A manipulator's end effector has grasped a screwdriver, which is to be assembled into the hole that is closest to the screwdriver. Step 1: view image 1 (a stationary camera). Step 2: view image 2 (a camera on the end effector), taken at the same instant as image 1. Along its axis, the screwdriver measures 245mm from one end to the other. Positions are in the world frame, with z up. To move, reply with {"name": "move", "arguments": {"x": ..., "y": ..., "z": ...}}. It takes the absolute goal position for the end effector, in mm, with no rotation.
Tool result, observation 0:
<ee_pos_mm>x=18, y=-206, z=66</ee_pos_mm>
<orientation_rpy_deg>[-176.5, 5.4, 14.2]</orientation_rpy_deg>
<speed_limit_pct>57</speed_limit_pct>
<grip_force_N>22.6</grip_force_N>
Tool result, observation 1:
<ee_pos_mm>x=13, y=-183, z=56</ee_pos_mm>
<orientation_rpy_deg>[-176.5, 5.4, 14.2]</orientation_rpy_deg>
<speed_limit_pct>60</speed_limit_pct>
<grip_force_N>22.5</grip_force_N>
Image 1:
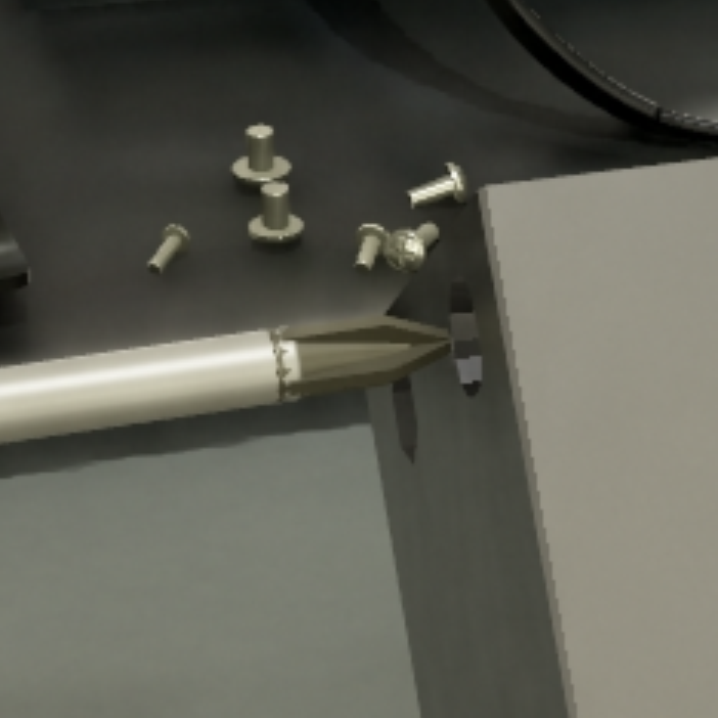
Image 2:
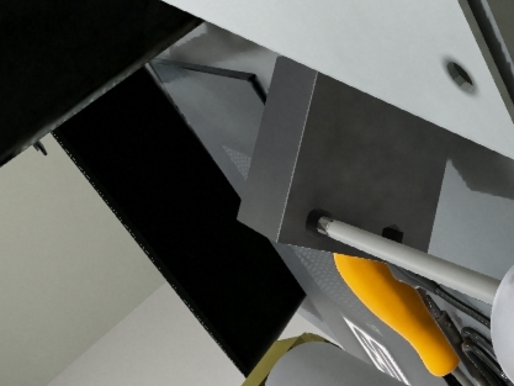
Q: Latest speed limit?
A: 60%
